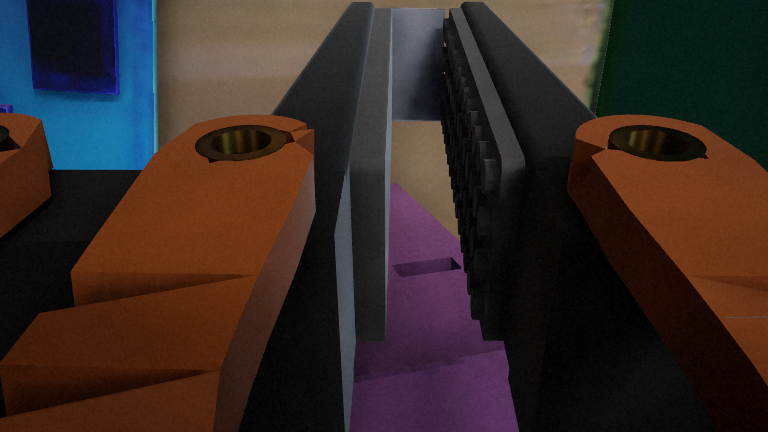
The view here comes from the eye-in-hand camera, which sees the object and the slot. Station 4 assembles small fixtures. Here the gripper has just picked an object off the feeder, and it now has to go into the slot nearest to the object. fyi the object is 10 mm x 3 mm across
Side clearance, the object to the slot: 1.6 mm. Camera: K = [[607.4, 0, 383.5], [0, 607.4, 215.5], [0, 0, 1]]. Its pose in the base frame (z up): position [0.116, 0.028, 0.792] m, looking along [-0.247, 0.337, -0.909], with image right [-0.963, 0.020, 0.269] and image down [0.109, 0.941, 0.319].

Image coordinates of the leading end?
(415, 121)

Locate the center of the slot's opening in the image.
(426, 266)

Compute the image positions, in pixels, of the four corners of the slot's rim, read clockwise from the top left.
(391, 265), (451, 256), (462, 268), (400, 277)

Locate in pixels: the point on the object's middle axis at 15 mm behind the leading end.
(416, 37)

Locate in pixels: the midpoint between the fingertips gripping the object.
(416, 68)

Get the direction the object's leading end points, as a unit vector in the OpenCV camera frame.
[0.00, 0.99, 0.16]

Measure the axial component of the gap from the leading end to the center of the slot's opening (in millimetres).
30

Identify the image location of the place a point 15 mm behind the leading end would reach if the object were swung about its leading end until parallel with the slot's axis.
(414, 37)

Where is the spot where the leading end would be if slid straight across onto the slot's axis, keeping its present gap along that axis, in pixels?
(427, 119)

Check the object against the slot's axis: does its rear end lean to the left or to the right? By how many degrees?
1° right

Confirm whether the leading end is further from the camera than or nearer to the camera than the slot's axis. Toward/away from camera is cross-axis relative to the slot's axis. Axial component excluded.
nearer

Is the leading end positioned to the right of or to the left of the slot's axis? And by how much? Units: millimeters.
2 mm left

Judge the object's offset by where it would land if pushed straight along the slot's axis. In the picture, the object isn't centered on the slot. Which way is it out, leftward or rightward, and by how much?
Leftward, 2 mm

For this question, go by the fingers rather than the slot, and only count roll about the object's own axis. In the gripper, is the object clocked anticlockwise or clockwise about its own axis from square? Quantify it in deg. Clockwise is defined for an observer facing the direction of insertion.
7° anticlockwise

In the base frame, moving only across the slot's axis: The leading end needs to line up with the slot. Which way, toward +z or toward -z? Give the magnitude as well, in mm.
1 mm -z

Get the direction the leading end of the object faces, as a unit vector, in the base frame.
[0.07, 0.98, 0.17]

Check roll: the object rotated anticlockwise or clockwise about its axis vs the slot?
clockwise

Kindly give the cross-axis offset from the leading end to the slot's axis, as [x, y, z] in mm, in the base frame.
[-2.7, 0.0, -0.7]

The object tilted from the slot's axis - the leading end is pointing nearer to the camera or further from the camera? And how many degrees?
10° nearer

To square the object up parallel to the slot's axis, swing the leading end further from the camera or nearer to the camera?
further
